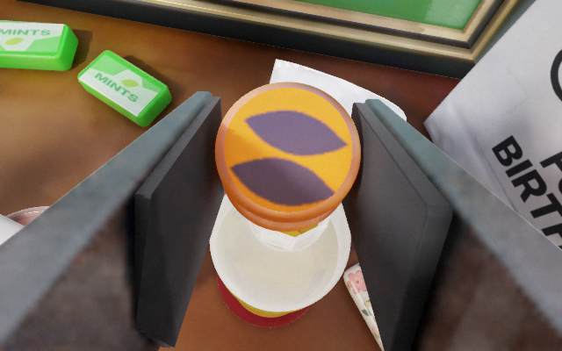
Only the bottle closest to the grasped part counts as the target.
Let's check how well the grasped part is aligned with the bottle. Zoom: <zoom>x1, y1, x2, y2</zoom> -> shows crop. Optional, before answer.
<zoom>180, 100, 370, 290</zoom>
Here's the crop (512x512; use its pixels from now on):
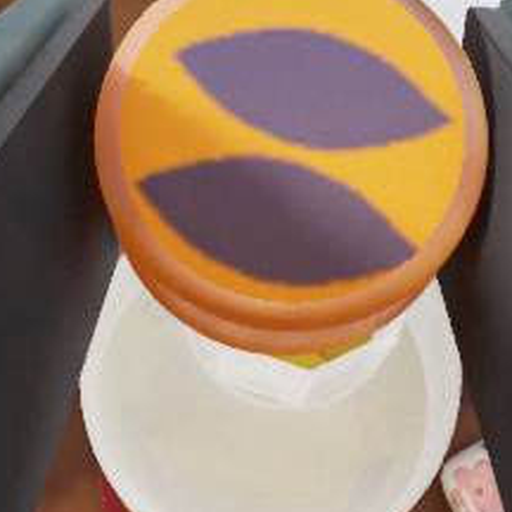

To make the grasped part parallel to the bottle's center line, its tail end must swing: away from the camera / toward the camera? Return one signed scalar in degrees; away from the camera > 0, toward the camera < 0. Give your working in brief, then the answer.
If it were straight, the grasped part would be seen about 23° from end-on
It's seen about 12° from end-on
Its tail end leans 23 - 12 = 11° toward the camera, so its lower end points away from the camera
Answer: 11

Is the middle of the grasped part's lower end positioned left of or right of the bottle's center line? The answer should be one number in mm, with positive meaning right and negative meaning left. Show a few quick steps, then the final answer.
Lower end at (284, 183), bottle at (301, 259)
Gap along the axis ≈ 17.2 mm
Pushed straight on, it lands at (274, 238)
Its miss has a component of 31.8 px left
Scale that way ≈ 8.6 px/mm
Offset = 31.8 / 8.6 = 3.7 mm
Answer: -3.7
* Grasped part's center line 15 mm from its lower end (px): (290, 144)
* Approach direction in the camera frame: [-0.06, 0.35, 0.93]
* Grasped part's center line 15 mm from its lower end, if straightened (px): (298, 115)
